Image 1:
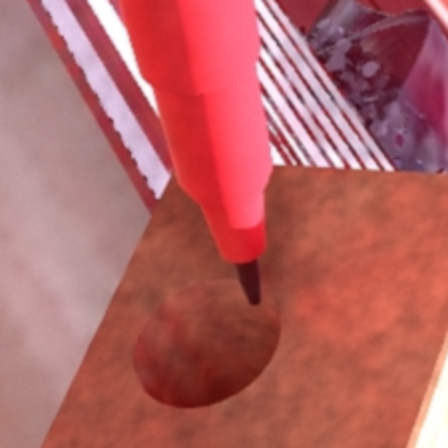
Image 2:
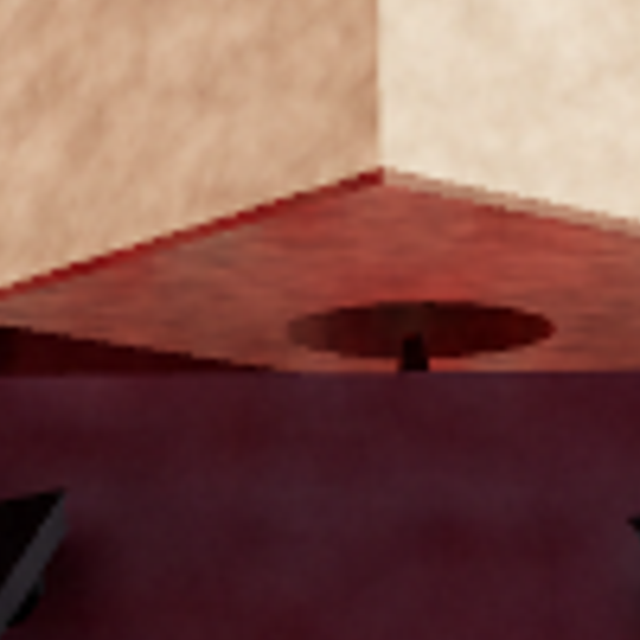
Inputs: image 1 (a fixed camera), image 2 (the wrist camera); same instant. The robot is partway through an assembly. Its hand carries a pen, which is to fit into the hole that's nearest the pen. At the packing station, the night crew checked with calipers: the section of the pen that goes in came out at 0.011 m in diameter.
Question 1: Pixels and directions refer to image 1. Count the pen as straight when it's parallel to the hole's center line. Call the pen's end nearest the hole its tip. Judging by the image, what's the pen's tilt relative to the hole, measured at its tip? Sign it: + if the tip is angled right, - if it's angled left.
-12.0°

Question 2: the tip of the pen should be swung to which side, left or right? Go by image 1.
right

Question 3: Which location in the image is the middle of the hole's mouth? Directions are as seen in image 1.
[206, 341]

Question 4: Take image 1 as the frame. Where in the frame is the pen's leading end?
[255, 304]

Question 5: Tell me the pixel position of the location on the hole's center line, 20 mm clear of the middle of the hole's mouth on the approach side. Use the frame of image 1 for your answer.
[126, 211]

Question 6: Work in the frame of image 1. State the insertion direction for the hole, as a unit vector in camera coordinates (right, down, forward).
[0.41, 0.68, 0.60]

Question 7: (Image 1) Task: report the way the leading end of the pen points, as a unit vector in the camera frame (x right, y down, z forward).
[0.22, 0.77, 0.60]

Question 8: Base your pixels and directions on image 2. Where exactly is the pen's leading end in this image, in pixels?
[413, 331]

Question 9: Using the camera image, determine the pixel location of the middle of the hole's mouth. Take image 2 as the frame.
[417, 331]

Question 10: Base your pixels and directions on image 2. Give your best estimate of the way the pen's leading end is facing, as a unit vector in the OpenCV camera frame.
[-0.04, -0.88, 0.47]

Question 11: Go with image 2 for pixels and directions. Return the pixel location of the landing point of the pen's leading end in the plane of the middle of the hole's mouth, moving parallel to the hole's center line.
[413, 308]

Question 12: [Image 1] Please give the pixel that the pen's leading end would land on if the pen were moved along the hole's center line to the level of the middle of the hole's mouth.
[260, 312]

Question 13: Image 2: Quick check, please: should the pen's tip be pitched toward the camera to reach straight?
Yes

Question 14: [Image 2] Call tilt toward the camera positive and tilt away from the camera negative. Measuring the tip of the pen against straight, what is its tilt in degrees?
-12.0°
